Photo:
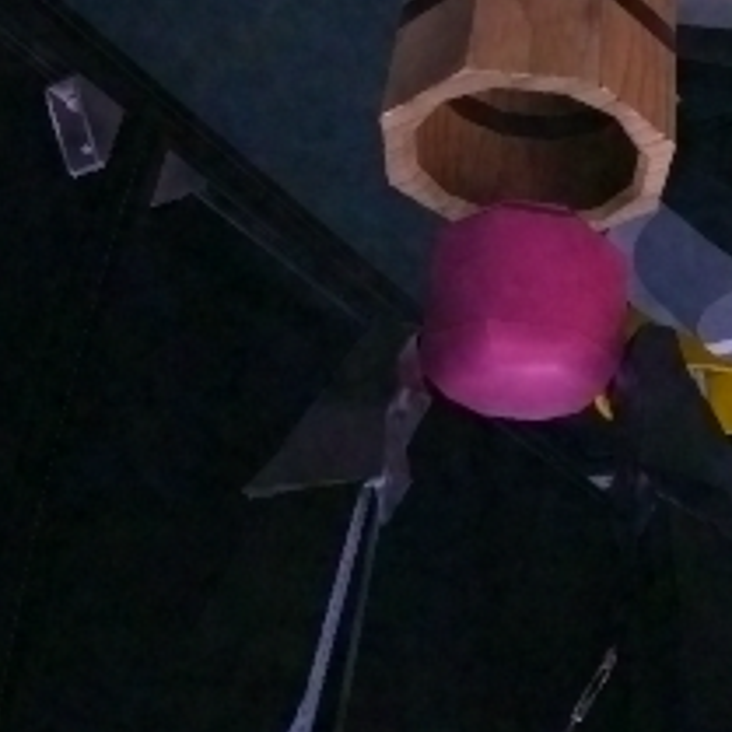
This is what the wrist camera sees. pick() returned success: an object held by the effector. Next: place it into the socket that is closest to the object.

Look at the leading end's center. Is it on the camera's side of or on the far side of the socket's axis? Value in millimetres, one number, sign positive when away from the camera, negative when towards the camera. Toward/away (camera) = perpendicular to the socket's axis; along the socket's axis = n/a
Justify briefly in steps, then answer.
Leading end at (530, 234), socket at (524, 165)
Gap along the axis ≈ 10.3 mm
Pushed straight in, it lands at (535, 175)
Its miss has a component of 9.1 px away from the camera
Scale that way ≈ 3.78 px/mm
Offset = 9.1 / 3.78 = 2.4 mm
So: 2.4

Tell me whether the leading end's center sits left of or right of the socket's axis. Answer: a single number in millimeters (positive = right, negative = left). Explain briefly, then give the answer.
Leading end at (530, 234), socket at (524, 165)
Gap along the axis ≈ 10.3 mm
Pushed straight in, it lands at (535, 175)
Its miss has a component of 12.4 px right
Scale that way ≈ 6.72 px/mm
Offset = 12.4 / 6.72 = 1.8 mm
So: 1.8

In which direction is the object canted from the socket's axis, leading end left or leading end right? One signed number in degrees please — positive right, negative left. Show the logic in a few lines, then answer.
Leading end at (530, 234)
20 mm back along its center line: (518, 361)
If it were straight, that would be at (518, 360)
The difference has a component of 0.6 px right
At about 7.35 px/mm, that's 0.6 / 7.35 = 0.1 mm
Its tail end leans asin(0.1 / 20) = 0° that way
So: 0

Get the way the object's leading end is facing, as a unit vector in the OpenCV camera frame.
[0.10, -0.90, 0.43]

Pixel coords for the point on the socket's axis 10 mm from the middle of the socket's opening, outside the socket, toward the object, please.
(518, 222)

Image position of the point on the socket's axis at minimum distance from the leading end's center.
(518, 224)
